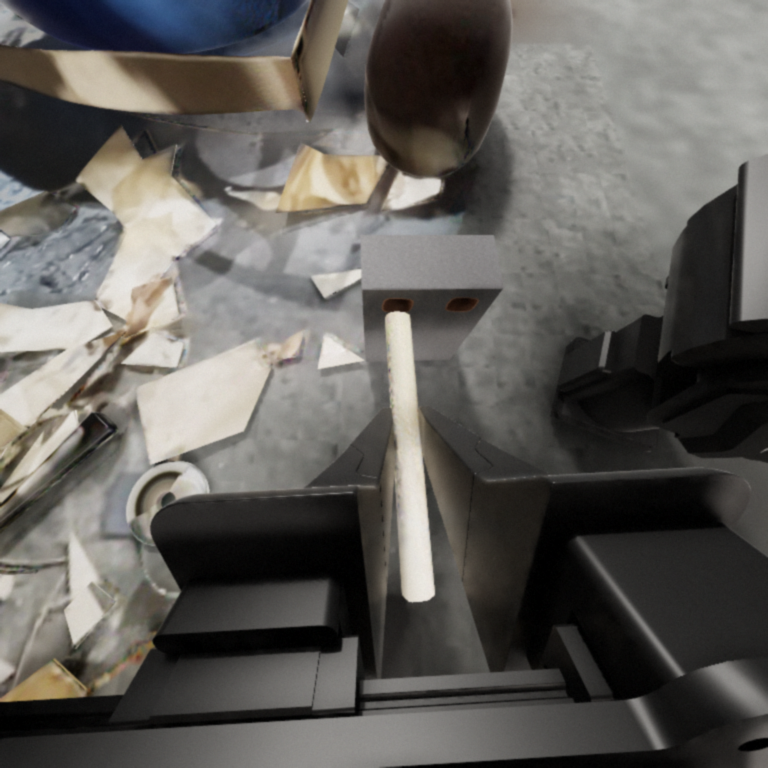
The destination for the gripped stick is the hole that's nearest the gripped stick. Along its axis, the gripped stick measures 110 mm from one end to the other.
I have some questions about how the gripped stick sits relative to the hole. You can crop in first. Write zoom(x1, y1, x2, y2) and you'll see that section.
zoom(310, 260, 460, 410)
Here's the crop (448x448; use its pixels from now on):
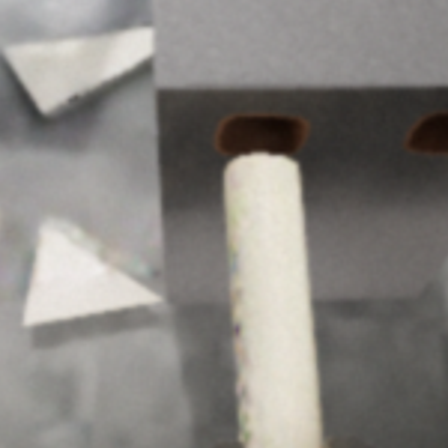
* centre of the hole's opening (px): (261, 136)
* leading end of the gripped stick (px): (260, 165)
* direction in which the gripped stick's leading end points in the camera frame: [-0.05, -0.96, 0.27]
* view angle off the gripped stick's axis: 60.4°
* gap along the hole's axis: 9.3 mm
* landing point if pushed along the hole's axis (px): (256, 113)

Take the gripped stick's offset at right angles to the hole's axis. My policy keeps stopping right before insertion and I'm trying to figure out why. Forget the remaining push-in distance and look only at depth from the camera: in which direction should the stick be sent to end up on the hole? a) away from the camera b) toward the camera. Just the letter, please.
a

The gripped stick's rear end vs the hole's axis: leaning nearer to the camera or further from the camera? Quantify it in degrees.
further, 0.5°
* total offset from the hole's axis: 6.9 mm
